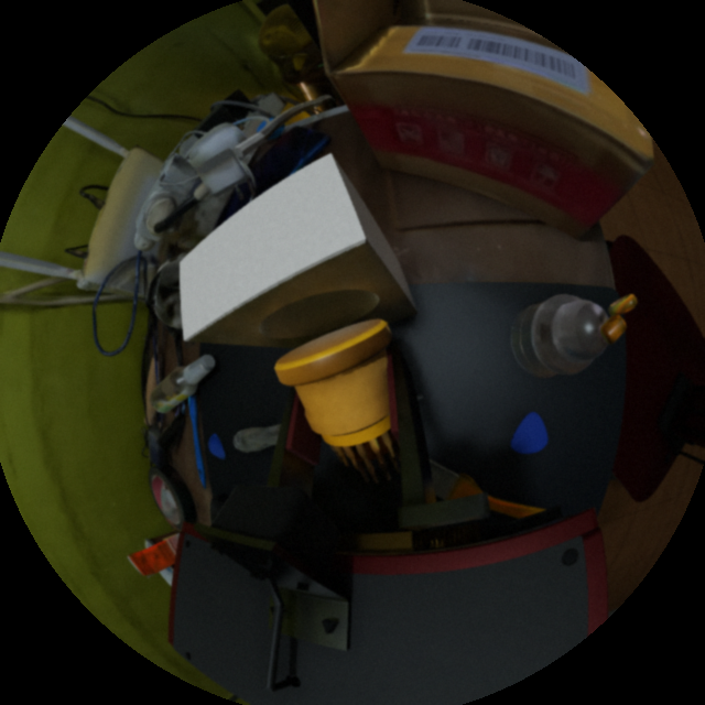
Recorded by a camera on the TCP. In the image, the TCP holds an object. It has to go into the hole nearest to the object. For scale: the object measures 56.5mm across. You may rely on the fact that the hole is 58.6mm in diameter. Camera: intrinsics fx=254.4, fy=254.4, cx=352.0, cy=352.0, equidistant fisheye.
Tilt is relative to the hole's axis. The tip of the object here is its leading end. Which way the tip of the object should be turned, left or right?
It should be turned to the right.
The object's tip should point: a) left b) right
b
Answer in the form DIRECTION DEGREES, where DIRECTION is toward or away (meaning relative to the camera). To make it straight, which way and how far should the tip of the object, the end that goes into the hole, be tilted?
away 19
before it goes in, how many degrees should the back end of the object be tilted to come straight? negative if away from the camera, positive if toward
+19°
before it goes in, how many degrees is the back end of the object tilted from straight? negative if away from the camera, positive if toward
-19°
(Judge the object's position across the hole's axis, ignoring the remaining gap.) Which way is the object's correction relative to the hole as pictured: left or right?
Left
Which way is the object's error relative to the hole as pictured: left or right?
Right
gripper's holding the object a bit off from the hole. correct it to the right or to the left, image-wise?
to the left
